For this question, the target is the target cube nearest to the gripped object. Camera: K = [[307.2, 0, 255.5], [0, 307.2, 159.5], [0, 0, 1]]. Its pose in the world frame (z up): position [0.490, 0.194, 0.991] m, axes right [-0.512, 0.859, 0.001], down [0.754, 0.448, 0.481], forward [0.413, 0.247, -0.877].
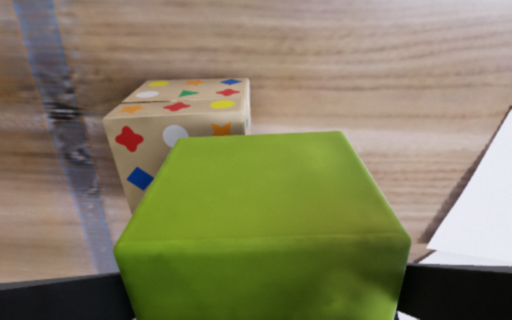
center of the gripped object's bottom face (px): (263, 201)
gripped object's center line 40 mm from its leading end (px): (264, 289)
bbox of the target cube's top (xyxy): [99, 110, 252, 229]
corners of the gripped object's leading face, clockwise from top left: (176, 136), (343, 129), (333, 254), (199, 258)
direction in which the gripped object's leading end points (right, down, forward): [0.01, -0.46, 0.89]
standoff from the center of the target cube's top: 14.4 mm
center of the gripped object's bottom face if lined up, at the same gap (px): (175, 196)
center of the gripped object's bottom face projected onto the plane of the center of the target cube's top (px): (262, 181)
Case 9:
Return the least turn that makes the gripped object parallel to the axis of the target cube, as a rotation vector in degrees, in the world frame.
[-1, 1, 0]
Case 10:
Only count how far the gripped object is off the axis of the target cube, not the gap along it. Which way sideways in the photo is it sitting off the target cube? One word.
right
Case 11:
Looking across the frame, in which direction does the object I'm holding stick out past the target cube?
To the right.
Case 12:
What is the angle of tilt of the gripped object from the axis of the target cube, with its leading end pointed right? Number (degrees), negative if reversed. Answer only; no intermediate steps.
1.0
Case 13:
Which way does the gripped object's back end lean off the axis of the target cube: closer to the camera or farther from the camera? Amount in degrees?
closer, 1.2°
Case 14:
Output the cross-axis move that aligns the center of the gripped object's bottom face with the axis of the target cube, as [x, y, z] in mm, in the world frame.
[15.0, -29.5, 0.0]
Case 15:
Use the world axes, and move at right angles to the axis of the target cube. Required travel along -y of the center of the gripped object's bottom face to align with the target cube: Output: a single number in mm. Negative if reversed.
29.5
